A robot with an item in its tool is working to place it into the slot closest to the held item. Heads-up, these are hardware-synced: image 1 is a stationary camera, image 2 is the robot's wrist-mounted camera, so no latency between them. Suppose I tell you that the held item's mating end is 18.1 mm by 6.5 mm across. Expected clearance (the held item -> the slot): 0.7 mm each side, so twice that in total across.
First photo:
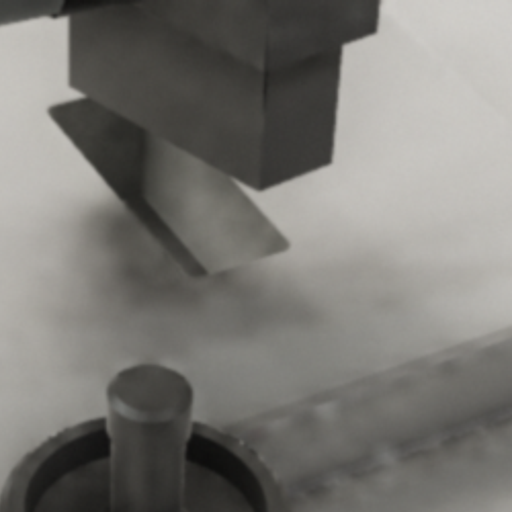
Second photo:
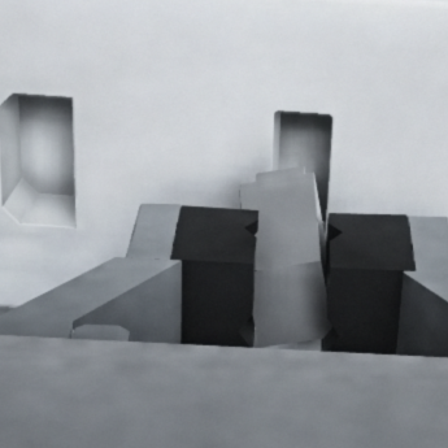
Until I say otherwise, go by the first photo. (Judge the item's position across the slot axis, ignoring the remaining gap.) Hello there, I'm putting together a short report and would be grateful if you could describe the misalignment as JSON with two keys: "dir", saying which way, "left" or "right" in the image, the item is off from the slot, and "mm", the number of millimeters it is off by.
{"dir": "right", "mm": 1.9}

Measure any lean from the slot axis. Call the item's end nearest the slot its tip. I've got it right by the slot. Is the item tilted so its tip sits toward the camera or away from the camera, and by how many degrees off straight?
Tip toward the camera, 9°

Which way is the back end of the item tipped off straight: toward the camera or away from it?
The back end is tipped away from the camera.

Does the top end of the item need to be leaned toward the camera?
Yes

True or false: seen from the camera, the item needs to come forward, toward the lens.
False

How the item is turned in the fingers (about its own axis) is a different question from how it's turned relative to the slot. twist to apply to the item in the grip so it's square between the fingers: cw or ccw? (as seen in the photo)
cw

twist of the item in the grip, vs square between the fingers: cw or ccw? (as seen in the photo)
ccw

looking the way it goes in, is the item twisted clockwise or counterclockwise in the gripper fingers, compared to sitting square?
counterclockwise

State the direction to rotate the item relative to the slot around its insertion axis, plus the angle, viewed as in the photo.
clockwise, 13°

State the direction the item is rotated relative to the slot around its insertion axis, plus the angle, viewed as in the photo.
counterclockwise, 13°
